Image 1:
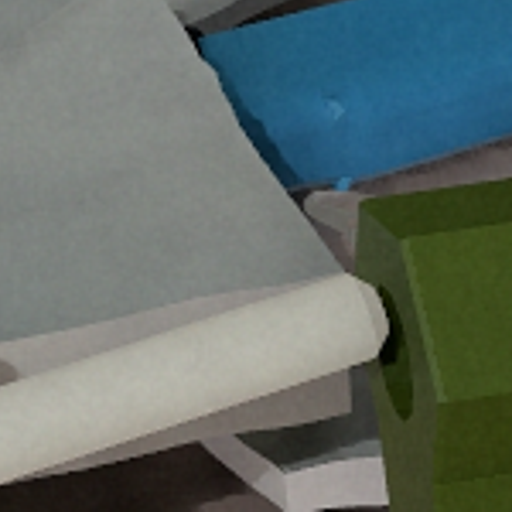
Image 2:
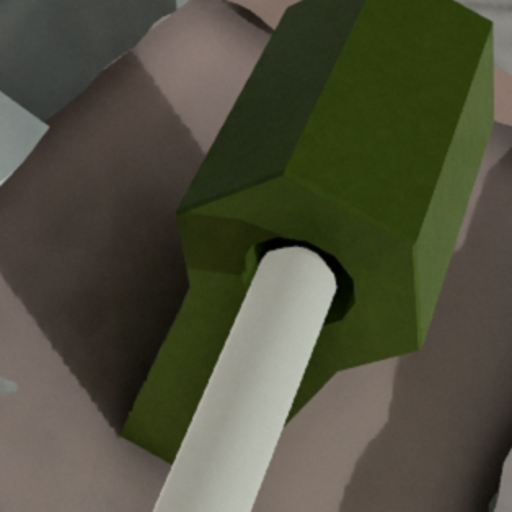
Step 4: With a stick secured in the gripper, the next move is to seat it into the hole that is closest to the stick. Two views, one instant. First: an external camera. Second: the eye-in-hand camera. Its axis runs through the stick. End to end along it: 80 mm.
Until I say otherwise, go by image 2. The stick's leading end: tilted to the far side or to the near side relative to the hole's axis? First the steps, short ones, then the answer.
If it were straight, the stick would be seen about 46° from end-on
It's seen about 56° from end-on
Its rear end leans 56 - 46 = 10° to the far side, so its leading end points to the near side
Final answer: near side
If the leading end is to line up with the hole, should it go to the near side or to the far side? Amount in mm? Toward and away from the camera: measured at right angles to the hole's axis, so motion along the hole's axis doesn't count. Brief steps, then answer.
Image 2: leading end at [304, 261], hole at [297, 283]
Image 1: leading end at [378, 309], hole at [392, 353]
Let g be the gap along the axis, d the offset away from image 2's camera, and s the offset to the right in image 2
s ≈ -0.2 mm
In image 2 it looks -2.0 mm out along the axis: 0.73 g + 0.68 d = -2.0
In image 1 it looks -3.5 mm across the axis (down is positive): 0.98 d + 0.19 s = -3.5
Solving: g = 0.6 mm, d = -3.5 mm
Final answer: 3.5 mm to the far side
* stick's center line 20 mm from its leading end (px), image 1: [141, 387]
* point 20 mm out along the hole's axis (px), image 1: [145, 390]
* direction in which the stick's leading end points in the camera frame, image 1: [0.95, -0.29, 0.09]
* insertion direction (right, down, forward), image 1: [0.99, -0.13, 0.07]
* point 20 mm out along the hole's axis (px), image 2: [224, 452]
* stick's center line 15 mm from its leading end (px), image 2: [246, 402]
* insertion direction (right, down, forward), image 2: [0.35, -0.61, 0.71]
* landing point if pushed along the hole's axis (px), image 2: [305, 257]
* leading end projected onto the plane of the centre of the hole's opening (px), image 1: [385, 308]
